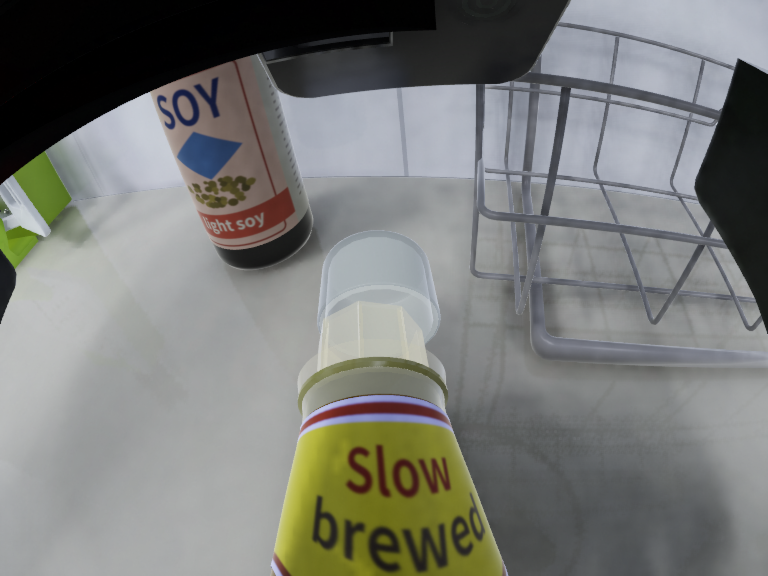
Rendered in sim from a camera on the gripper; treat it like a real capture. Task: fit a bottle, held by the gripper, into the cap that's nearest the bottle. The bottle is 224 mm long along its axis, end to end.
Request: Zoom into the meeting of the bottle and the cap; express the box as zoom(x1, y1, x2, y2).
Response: zoom(110, 116, 570, 576)
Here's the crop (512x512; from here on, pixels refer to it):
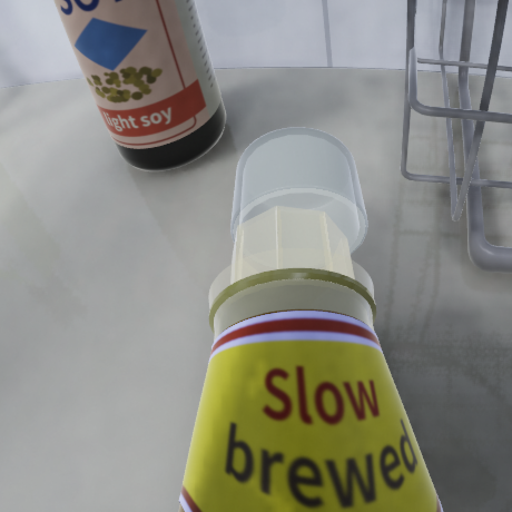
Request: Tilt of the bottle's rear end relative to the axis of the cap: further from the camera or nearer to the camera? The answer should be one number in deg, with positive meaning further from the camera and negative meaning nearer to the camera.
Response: -6
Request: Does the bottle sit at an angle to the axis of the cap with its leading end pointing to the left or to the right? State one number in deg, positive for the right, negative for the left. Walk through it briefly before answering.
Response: Leading end at (288, 247)
50 mm back along its center line: (304, 474)
If it were straight, that would be at (298, 478)
The difference has a component of 6.7 px to the right
At about 6.06 px/mm, that's 6.7 / 6.06 = 1.1 mm
Its rear end leans asin(1.1 / 50) = 1° that way, so its leading end points to the left
So: -1
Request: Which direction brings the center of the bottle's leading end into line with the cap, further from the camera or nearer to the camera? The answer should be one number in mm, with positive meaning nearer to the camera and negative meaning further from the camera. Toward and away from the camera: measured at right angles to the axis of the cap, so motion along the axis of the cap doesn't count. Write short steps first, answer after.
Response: Leading end at (288, 247), cap at (299, 234)
Gap along the axis ≈ 3.6 mm
Pushed straight in, it lands at (288, 234)
Its miss has a component of 0.3 px further from the camera
Scale that way ≈ 2.64 px/mm
Offset = 0.3 / 2.64 = 0.1 mm
So: 0.1
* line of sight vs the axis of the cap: 52 degrees
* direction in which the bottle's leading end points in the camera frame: [-0.07, -0.65, 0.75]
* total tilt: 6 degrees
